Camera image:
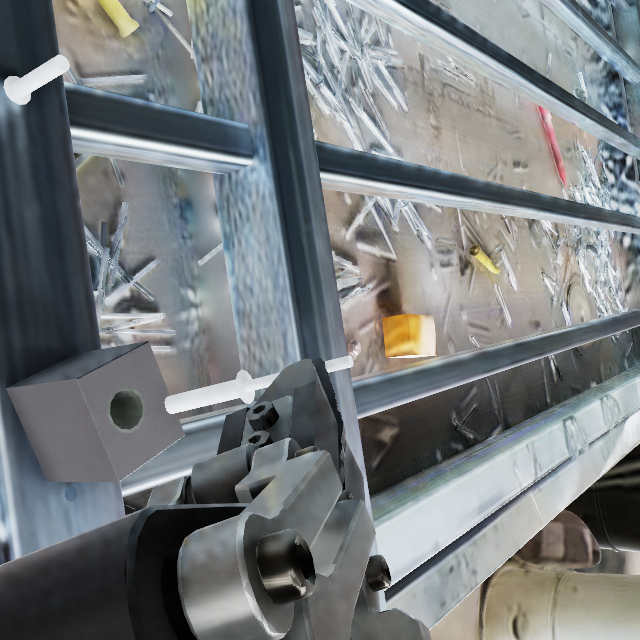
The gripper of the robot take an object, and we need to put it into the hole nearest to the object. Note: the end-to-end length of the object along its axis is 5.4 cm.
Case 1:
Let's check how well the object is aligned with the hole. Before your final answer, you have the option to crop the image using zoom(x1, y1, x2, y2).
zoom(80, 270, 310, 500)
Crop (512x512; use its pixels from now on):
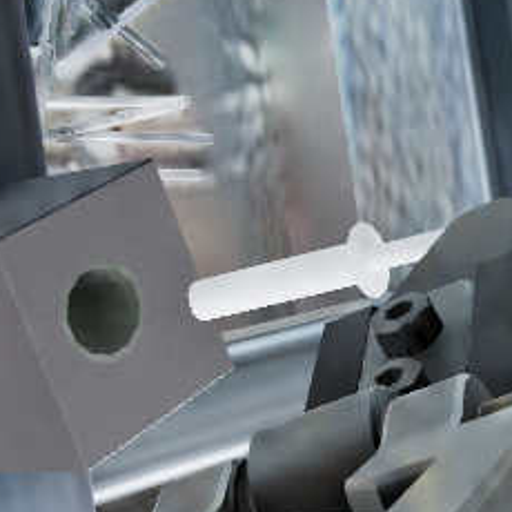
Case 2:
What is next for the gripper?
Tilt the object's back end 7 degrees down in the image and 12 degrees towards the camera, pivoting on its leading end. Shift the object 4.2 mm towards the camera. Then guide it straight in.
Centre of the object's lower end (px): (201, 300)
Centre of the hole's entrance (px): (104, 310)
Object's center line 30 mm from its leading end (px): (412, 248)
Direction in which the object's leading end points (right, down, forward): [-0.89, 0.25, 0.39]
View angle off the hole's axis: 38 degrees
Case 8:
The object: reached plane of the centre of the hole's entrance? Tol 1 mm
No
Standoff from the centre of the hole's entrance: 13.2 mm
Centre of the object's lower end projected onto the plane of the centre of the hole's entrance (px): (131, 306)
